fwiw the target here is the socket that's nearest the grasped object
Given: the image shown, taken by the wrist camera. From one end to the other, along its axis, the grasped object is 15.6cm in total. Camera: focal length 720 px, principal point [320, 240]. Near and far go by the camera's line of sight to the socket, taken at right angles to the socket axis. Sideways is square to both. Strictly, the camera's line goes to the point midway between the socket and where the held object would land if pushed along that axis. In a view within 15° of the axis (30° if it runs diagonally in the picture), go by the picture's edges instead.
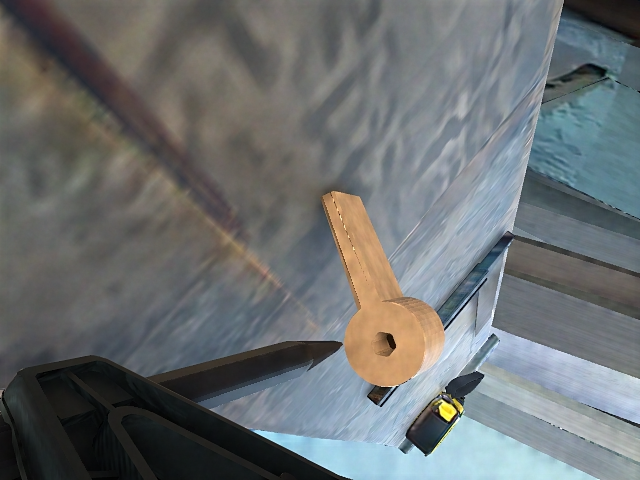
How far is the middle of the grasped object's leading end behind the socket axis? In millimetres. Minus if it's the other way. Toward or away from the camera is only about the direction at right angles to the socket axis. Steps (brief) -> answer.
Leading end at [340, 344], socket at [383, 344]
Gap along the axis ≈ 11.4 mm
Pushed straight in, it lands at [358, 338]
Its miss has a component of 22.2 px away from the viewer
Scale that way ≈ 3.97 px/mm
Offset = 22.2 / 3.97 = 5.6 mm
=> +5.6
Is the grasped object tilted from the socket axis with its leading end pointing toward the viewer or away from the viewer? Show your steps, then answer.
If it were straight, the grasped object would be seen about 22° from end-on
It's seen about 26° from end-on
Its back end leans 26 - 22 = 4° away from the viewer, so its leading end points toward the viewer
=> toward
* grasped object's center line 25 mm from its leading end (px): [286, 360]
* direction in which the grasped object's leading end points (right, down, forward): [0.45, 0.00, 0.90]
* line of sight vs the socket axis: 19°
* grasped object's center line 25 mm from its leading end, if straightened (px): [293, 359]
